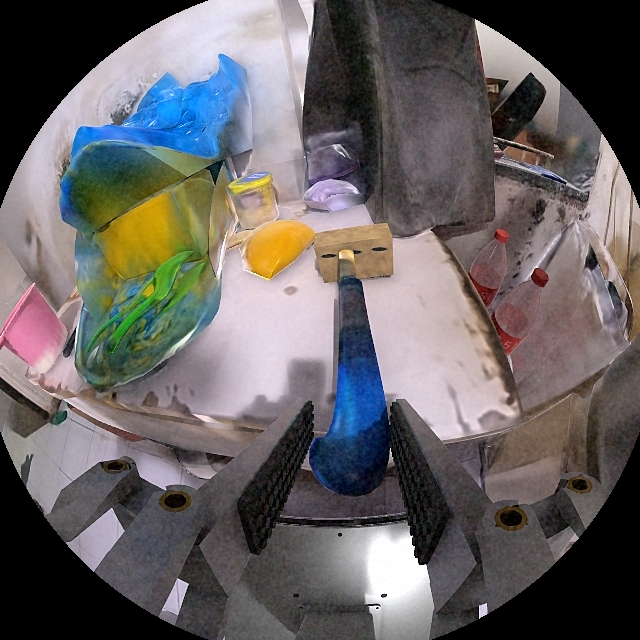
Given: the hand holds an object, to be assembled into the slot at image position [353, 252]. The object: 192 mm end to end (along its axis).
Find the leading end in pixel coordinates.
(346,249)

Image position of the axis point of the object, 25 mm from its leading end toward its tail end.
(347,264)

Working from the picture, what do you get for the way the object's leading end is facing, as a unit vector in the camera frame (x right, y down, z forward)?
[0.04, -0.73, 0.68]

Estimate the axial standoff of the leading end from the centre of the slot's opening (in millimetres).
2.4

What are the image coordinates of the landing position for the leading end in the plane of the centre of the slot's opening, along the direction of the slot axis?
(345,248)

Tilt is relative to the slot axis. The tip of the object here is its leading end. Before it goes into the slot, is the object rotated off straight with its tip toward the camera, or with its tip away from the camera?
It's rotated with its tip away from the camera.

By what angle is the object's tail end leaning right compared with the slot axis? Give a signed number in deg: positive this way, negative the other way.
1

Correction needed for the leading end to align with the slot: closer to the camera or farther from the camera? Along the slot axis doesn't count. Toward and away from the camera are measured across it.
Farther

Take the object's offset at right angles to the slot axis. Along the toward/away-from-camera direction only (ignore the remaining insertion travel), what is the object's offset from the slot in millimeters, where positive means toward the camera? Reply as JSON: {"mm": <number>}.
{"mm": 5.1}

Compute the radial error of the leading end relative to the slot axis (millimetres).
8.7
